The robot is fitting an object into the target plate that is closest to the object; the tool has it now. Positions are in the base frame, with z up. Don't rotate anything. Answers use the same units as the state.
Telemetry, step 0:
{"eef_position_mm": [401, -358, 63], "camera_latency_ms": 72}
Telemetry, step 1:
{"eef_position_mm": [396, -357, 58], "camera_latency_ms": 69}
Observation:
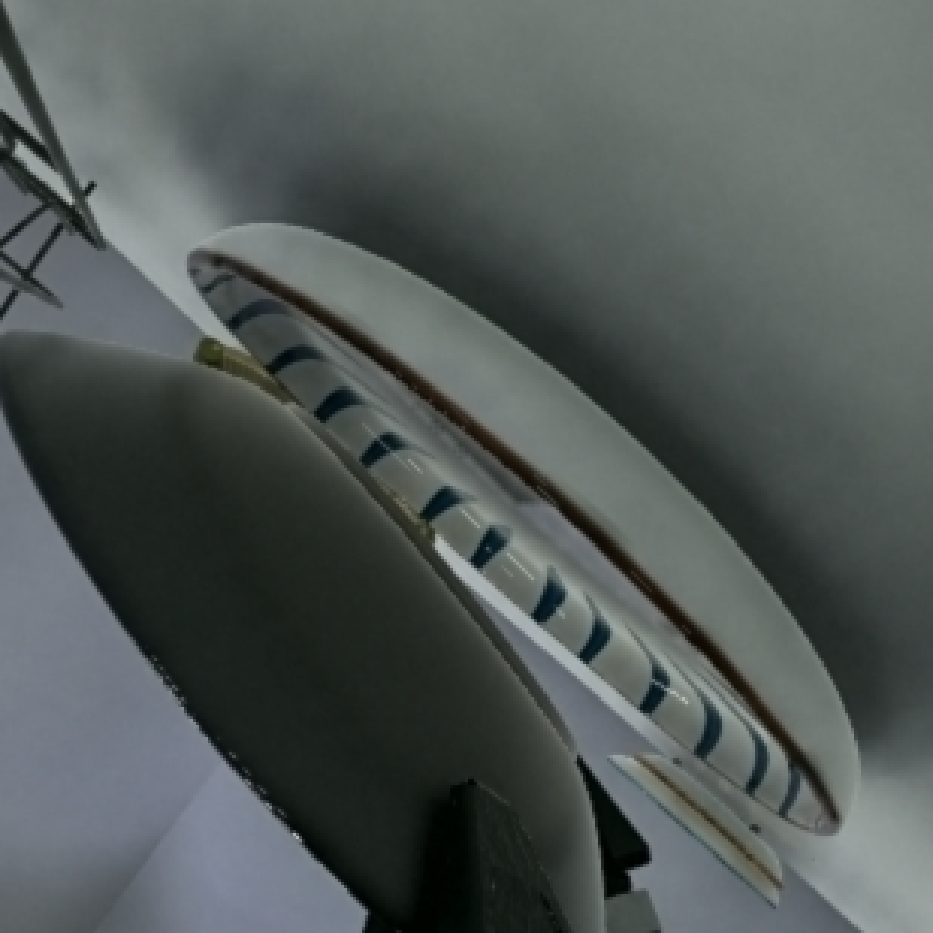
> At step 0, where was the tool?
[401, -358, 63]
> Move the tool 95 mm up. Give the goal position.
[396, -357, 153]
